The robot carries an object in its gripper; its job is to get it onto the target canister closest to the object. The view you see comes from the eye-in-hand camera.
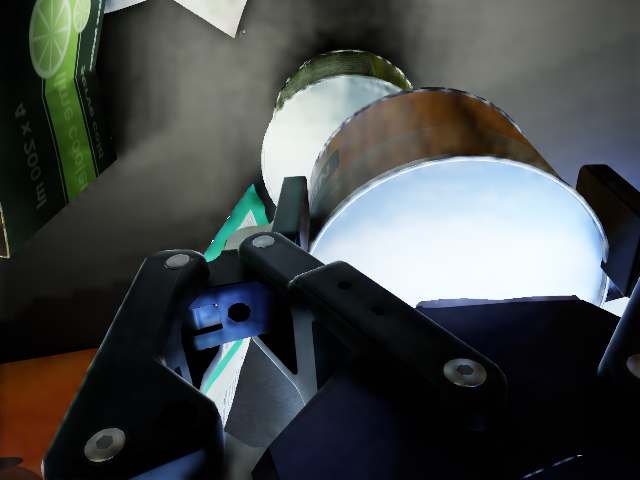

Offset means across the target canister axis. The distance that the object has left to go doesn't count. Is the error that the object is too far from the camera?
No
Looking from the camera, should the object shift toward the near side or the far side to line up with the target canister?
Far side
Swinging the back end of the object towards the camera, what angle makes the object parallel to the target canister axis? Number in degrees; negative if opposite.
1
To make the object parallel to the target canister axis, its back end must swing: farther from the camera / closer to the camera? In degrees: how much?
1° closer
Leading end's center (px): (420, 199)
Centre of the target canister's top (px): (349, 165)
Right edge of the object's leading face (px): (536, 175)
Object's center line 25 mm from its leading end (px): (430, 232)
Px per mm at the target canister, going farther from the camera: 1.9
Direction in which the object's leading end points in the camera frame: [0.02, -0.52, 0.86]
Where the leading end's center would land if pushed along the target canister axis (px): (402, 148)
